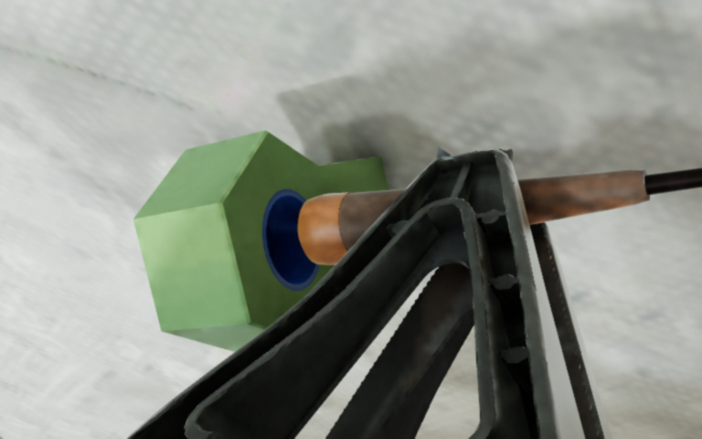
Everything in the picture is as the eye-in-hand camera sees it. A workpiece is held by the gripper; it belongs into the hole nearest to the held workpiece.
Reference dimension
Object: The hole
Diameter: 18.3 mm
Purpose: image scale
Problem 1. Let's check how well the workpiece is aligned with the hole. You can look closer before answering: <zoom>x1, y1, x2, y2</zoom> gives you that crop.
<zoom>210, 130, 410, 330</zoom>
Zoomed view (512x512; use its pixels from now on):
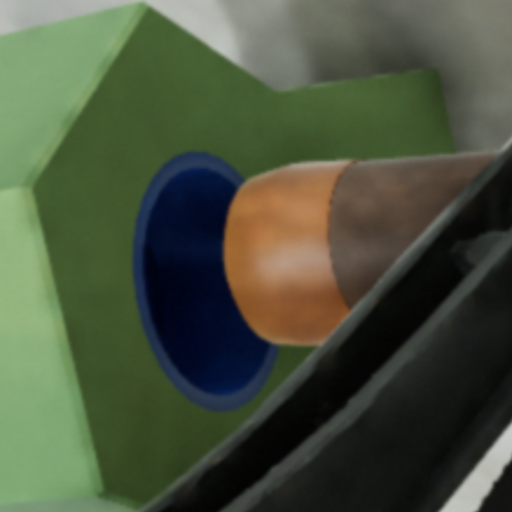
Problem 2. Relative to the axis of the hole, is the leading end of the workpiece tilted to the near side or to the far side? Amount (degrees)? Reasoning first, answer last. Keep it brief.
Leading end at [253, 261]
10 mm back along its center line: [367, 246]
If it were straight, that would be at [367, 244]
The difference has a component of 0.2 px to the near side
At about 6.77 px/mm, that's 0.2 / 6.77 = 0.0 mm
Its rear end leans asin(0.0 / 10) = 0° that way
Answer: 0 deg
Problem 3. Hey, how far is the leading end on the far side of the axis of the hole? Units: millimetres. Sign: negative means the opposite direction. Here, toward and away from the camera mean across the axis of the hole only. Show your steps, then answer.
Leading end at [253, 261], hole at [212, 280]
Gap along the axis ≈ 7.6 mm
Pushed straight in, it lands at [171, 274]
Its miss has a component of 39.5 px to the near side
Scale that way ≈ 7.28 px/mm
Offset = 39.5 / 7.28 = 5.4 mm
Answer: -5.4
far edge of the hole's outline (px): [273, 271]
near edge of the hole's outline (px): [145, 291]
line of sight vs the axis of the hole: 56 deg
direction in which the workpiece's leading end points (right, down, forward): [-0.86, 0.12, 0.50]
